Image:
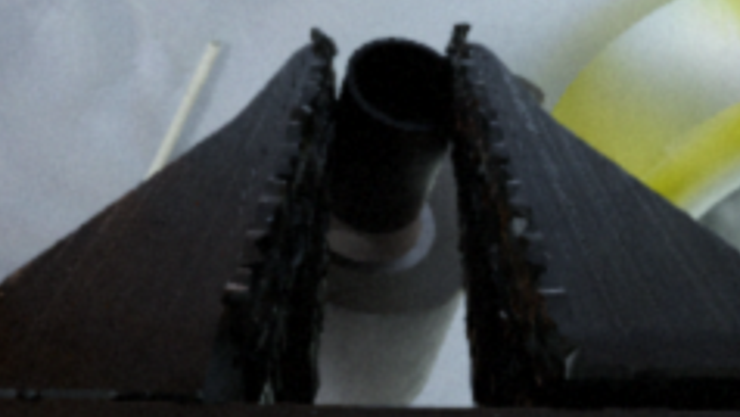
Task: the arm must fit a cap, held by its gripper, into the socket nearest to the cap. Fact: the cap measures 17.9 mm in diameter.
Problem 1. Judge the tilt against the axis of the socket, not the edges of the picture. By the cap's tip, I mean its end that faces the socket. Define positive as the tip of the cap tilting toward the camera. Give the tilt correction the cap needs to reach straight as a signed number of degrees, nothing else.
8.0

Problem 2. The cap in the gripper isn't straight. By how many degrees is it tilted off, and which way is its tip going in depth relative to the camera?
8.0°, tip away from the camera

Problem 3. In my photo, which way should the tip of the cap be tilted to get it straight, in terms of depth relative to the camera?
Toward the camera

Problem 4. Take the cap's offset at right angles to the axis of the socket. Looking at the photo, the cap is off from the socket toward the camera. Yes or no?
No

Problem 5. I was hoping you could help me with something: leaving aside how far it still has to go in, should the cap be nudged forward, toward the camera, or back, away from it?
forward

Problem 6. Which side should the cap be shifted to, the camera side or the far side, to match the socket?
The camera side, 2 mm.
